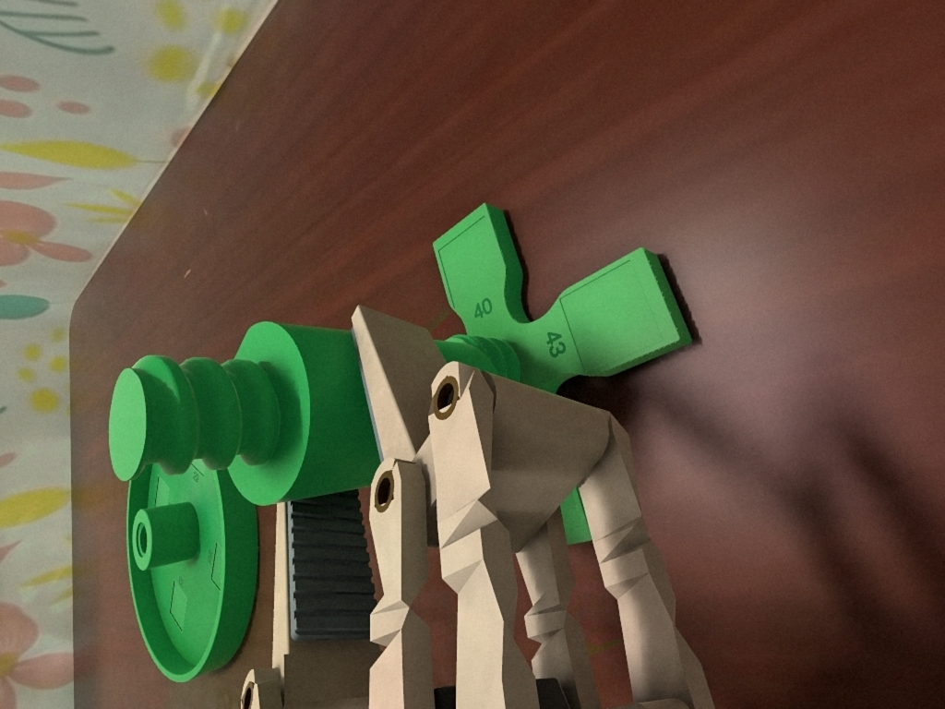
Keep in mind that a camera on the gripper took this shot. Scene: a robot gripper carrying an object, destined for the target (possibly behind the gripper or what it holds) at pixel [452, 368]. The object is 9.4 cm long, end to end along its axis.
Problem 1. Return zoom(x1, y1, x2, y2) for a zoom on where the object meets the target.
zoom(200, 220, 600, 620)
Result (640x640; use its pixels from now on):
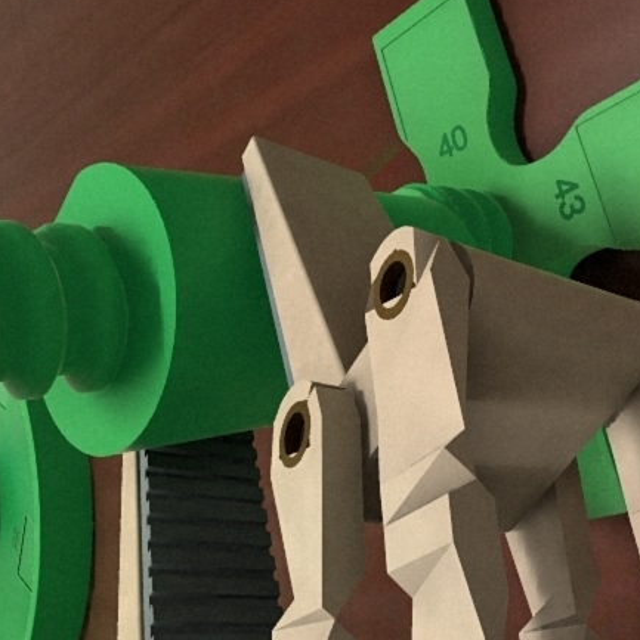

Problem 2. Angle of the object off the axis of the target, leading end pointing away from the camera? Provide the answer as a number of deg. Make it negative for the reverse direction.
1

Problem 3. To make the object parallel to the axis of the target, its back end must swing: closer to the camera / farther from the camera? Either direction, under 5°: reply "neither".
neither
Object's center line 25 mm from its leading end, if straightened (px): (314, 300)

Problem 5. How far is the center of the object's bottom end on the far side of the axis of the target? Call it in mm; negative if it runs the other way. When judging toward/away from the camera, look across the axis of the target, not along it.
-3.7

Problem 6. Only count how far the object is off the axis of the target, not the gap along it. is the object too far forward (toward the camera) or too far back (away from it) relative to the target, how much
too far forward, 3.7 mm
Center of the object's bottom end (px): (406, 296)
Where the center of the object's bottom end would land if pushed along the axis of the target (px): (416, 296)
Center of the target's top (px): (403, 237)

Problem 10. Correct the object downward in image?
No

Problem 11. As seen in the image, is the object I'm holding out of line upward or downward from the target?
downward

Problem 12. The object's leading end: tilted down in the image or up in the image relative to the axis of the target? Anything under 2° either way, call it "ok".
ok

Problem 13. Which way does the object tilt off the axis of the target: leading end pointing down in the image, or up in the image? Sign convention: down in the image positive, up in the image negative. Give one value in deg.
0
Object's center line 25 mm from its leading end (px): (315, 299)
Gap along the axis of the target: 3.0 mm
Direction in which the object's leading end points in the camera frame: [0.64, 0.05, 0.76]
